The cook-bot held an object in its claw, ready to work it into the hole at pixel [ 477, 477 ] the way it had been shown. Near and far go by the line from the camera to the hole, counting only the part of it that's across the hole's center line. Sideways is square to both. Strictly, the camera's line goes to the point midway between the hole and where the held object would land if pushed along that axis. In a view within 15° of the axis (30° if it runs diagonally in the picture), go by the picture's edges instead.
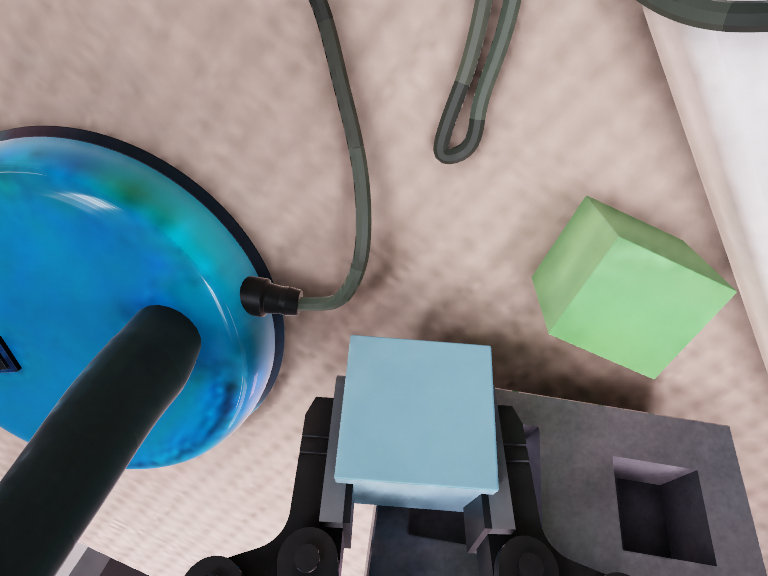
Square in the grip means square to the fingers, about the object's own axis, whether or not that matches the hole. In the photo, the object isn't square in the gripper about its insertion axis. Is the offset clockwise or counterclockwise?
Clockwise

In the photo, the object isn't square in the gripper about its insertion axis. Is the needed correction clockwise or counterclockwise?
Counterclockwise

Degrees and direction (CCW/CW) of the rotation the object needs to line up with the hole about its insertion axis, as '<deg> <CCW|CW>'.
4.8 CW

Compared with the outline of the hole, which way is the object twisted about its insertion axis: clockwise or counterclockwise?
It's twisted counterclockwise.

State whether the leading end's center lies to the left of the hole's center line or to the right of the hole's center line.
Left

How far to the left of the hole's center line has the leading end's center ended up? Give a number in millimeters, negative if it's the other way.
21.6

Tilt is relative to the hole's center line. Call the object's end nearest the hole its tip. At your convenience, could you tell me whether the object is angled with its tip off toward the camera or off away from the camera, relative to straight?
Away

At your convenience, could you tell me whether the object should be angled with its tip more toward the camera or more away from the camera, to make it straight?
Toward
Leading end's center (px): [407, 444]
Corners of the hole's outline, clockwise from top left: [420, 407], [539, 426], [543, 558], [406, 534]
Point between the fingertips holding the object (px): [411, 415]
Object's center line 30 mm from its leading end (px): [418, 415]
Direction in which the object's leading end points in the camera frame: [-0.05, 0.51, 0.86]
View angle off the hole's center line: 18.2 deg
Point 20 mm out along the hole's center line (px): [494, 459]
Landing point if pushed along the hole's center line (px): [406, 447]
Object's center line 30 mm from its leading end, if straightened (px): [419, 409]
